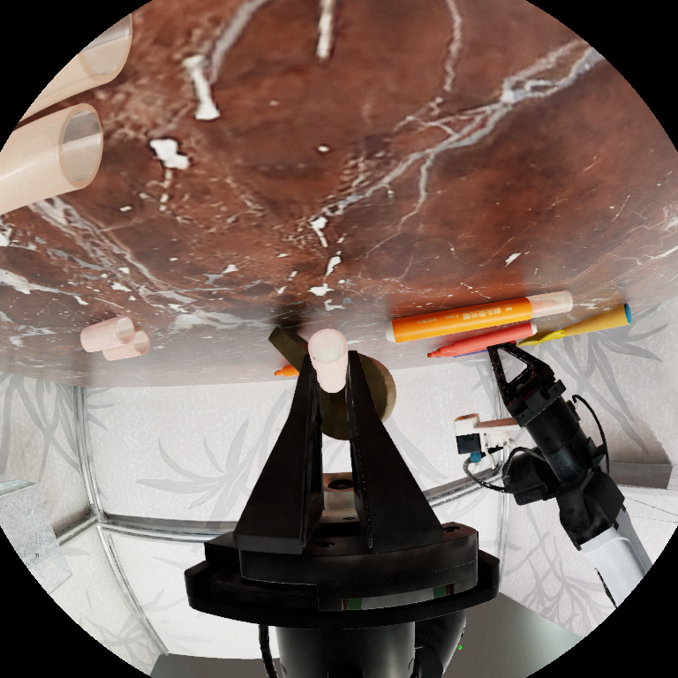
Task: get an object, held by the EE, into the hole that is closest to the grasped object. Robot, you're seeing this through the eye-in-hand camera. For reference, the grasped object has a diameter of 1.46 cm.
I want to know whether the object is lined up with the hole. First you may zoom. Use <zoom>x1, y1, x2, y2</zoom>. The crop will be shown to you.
<zoom>230, 300, 380, 450</zoom>
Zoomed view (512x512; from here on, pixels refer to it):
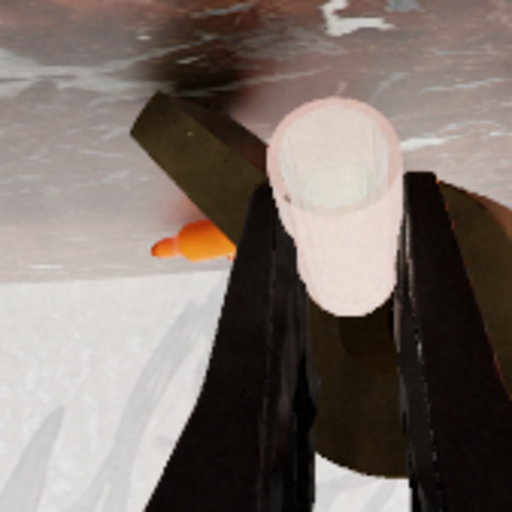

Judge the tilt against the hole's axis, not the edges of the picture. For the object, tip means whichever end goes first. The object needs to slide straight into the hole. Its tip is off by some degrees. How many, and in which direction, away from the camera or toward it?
21 degrees, away from the camera.

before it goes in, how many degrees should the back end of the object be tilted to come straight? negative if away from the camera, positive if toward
-21°

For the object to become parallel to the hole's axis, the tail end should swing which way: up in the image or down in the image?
Down

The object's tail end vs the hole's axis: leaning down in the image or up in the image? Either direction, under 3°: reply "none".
Up

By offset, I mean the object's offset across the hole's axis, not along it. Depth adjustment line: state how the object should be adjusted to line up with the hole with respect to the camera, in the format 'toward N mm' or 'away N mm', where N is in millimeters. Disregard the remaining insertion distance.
toward 1 mm

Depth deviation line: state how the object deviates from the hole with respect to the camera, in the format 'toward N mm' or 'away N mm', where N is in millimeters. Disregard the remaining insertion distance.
away 1 mm
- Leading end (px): x=350, y=268
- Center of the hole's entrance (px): x=385, y=327
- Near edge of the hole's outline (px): x=435, y=325
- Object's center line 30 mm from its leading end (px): x=336, y=178
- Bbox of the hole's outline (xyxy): [338, 277, 434, 377]
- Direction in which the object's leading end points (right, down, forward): [0.03, 0.47, 0.88]
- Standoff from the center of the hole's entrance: 9 mm
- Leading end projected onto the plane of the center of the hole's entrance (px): x=374, y=269
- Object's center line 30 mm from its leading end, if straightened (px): x=245, y=263
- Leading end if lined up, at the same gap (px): x=362, y=330
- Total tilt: 27°
